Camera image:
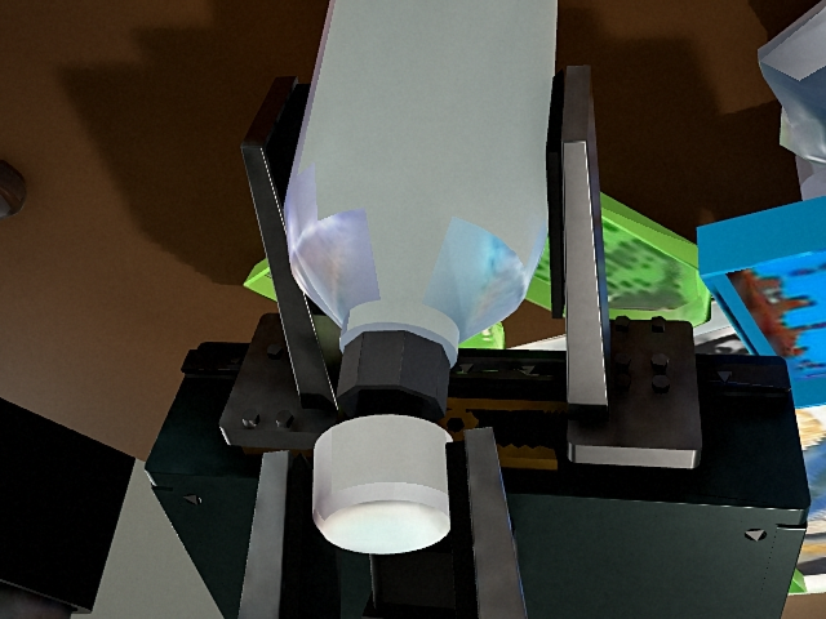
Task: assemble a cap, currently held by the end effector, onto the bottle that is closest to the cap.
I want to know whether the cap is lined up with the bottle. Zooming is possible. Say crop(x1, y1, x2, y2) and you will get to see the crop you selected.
crop(250, 359, 510, 619)
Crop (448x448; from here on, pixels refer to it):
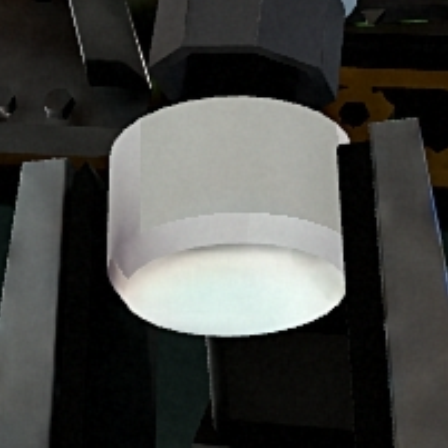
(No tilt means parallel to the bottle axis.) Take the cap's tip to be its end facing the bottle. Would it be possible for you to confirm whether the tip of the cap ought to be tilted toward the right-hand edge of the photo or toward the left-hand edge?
It ought to be tilted toward the right-hand edge.
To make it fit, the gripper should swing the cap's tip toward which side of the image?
Right
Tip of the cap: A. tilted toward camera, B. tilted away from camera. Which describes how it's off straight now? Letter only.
B
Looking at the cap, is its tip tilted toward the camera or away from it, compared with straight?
away
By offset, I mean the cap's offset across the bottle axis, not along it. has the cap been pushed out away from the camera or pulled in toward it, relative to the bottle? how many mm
pushed out away from the camera, 4.8 mm
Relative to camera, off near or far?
Far
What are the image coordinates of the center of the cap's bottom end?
(231, 158)
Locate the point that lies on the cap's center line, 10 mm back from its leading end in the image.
(234, 260)
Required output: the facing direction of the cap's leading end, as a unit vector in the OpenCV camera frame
[-0.04, -0.79, 0.61]
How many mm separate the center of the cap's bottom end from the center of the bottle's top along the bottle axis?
5.2 mm
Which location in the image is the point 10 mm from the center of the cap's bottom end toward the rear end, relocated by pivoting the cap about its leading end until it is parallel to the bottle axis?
(216, 264)
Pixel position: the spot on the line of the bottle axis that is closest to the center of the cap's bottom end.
(234, 138)
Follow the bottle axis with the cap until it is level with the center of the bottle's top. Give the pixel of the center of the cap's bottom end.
(238, 106)
